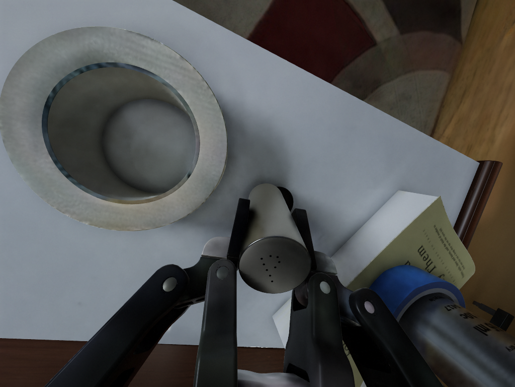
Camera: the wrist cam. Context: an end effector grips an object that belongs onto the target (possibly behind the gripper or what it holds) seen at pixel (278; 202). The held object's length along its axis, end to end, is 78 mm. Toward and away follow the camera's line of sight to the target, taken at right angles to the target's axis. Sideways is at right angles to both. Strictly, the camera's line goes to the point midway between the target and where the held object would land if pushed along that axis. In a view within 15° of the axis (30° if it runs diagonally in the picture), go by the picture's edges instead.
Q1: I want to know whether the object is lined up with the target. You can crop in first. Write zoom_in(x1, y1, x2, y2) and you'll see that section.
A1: zoom_in(170, 120, 370, 320)
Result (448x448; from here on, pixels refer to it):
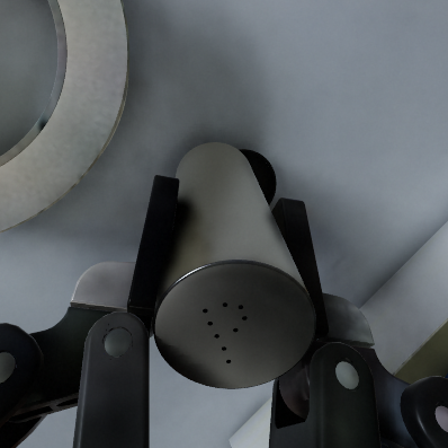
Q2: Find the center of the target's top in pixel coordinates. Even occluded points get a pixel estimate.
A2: (242,186)
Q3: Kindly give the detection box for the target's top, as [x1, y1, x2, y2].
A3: [206, 149, 276, 221]
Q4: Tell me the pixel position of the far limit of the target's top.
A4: (270,203)
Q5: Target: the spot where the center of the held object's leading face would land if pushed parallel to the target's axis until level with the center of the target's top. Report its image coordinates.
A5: (209,176)
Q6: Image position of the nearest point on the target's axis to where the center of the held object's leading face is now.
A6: (248,189)
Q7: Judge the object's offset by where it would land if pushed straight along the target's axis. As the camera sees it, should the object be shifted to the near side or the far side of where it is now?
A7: the far side
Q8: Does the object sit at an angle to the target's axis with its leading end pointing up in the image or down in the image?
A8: Up
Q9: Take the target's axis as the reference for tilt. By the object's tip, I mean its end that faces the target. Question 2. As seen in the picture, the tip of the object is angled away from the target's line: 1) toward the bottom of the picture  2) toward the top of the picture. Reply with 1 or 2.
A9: 2
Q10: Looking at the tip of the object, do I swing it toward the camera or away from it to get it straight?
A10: Toward
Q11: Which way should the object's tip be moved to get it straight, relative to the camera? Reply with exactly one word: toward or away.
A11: toward
